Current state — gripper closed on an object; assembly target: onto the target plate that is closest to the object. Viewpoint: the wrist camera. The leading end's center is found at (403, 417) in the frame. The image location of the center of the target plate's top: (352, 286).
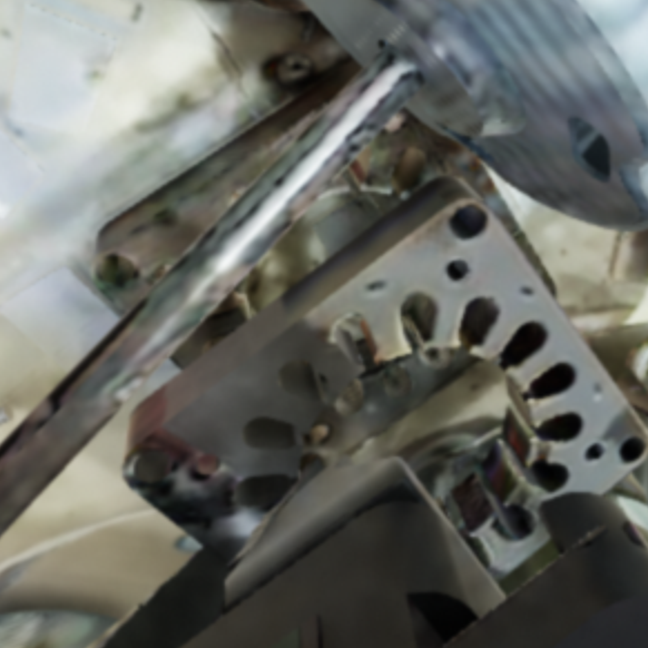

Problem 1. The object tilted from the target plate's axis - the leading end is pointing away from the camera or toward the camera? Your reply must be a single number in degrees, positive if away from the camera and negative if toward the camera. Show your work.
Leading end at (403, 417)
10 mm back along its center line: (416, 449)
If it were straight, that would be at (417, 452)
The difference has a component of 2.7 px toward the camera
At about 4.03 px/mm, that's 2.7 / 4.03 = 0.7 mm
Its back end leans asin(0.7 / 10) = 4° that way, so its leading end points away from the camera
Final answer: 4
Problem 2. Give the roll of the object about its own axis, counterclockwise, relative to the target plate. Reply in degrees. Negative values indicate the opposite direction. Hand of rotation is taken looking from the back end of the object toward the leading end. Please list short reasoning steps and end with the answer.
Across its leading end, its midline runs from (249, 539) to (551, 301)
Matched to the target plate, that would run from (243, 533) to (555, 307)
So it's rolled about 3° counterclockwise
Final answer: 3
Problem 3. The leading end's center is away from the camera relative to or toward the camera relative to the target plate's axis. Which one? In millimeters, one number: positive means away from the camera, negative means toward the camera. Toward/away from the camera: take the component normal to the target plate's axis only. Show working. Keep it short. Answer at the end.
Leading end at (403, 417), target plate at (352, 286)
Gap along the axis ≈ 21.2 mm
Pushed straight on, it lands at (377, 356)
Its miss has a component of 73.9 px away from the camera
Scale that way ≈ 3.84 px/mm
Offset = 73.9 / 3.84 = 19.2 mm
Final answer: 19.2
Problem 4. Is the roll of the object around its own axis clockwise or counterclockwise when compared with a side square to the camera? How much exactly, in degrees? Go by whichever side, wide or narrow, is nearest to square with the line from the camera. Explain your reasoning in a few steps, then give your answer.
Across its leading end, its midline runs from (249, 539) to (551, 301)
Square to the camera, that would run from (220, 504) to (569, 339)
So it's rolled about 16° counterclockwise
Final answer: Counterclockwise, 16°
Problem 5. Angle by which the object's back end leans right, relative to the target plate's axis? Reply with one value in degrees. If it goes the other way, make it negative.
0
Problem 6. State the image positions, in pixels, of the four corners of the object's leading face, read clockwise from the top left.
(111, 422), (453, 163), (631, 414), (361, 633)
